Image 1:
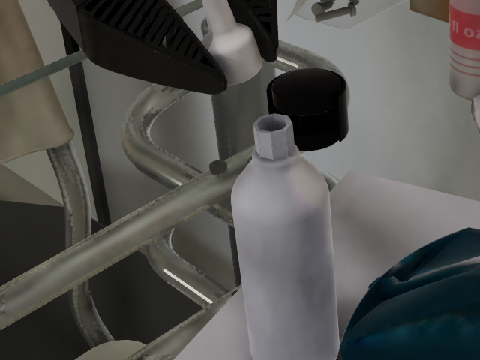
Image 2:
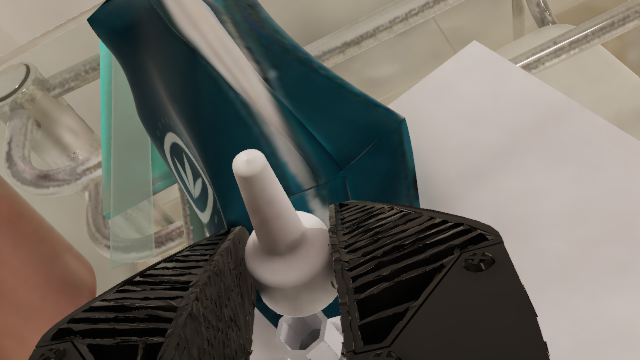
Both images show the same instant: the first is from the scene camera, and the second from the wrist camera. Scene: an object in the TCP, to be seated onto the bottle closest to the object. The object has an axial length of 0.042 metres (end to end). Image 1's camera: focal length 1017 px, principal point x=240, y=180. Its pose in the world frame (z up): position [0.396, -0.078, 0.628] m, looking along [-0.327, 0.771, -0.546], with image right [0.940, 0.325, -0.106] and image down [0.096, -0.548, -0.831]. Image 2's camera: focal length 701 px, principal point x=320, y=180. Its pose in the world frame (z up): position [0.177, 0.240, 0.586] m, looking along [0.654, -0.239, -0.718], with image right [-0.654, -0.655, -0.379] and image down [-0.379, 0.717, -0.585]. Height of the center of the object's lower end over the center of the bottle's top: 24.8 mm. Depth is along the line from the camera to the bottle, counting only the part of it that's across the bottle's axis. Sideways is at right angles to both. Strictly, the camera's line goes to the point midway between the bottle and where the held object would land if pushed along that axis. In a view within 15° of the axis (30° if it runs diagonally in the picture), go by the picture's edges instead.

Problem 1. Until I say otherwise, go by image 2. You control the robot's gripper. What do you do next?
Swing the object's top 7.9° left and 6.3° to the far side, pivoting on its bottom. Shift the object 7.9 mm left and 7.9 mm to the far side. Then push it straight on.
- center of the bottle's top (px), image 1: x=272, y=123
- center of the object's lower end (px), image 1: x=236, y=70
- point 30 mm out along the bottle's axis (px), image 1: x=265, y=50
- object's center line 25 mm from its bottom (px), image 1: x=217, y=10
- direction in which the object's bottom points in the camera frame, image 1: [0.26, 0.77, 0.59]
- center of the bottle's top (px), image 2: x=301, y=329
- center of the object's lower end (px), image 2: x=302, y=279
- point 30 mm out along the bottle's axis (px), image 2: x=247, y=271
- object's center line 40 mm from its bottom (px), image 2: x=250, y=167
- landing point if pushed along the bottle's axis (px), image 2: x=341, y=327
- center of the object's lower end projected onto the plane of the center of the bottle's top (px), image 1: x=244, y=130
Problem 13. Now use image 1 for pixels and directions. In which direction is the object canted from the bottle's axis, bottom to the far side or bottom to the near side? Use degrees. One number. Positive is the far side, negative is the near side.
3.7
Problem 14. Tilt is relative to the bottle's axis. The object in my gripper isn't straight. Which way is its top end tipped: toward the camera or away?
Toward the camera.
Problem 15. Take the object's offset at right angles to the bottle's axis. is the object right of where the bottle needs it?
no
